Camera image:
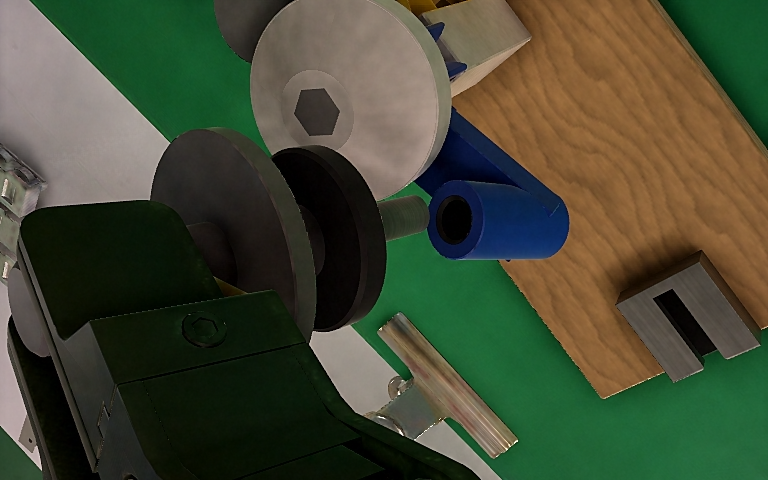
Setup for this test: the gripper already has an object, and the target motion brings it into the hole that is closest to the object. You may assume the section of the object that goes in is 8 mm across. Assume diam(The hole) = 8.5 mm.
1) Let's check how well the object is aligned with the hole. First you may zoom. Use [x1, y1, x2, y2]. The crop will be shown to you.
[300, 120, 490, 310]
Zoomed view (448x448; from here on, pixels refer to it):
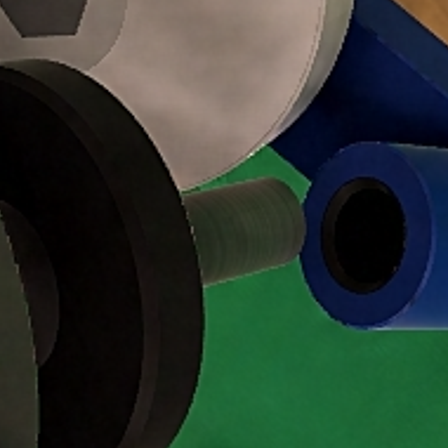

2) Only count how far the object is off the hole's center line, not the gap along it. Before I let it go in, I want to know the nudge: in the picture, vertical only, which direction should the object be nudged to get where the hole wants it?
Down

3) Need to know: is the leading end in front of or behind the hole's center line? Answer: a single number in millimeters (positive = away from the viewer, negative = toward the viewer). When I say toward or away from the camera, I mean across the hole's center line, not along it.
3

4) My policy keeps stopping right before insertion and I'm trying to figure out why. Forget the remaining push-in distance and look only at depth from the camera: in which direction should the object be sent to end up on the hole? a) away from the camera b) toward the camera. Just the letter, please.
b

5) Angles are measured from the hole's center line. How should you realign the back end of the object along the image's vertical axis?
Tilt it up

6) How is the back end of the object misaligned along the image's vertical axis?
Tilted down

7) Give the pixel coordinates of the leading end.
(278, 219)

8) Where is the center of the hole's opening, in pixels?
(363, 234)

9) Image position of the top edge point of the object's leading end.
(273, 175)

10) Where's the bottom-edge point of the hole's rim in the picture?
(361, 283)

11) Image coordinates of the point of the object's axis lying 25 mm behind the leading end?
(60, 273)

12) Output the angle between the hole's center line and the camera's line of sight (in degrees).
42°

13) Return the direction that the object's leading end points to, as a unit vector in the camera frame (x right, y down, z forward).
[0.72, -0.19, 0.67]

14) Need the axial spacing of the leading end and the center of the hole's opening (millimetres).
8 mm

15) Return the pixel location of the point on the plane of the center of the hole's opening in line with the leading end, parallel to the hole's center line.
(337, 221)

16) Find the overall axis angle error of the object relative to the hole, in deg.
11°
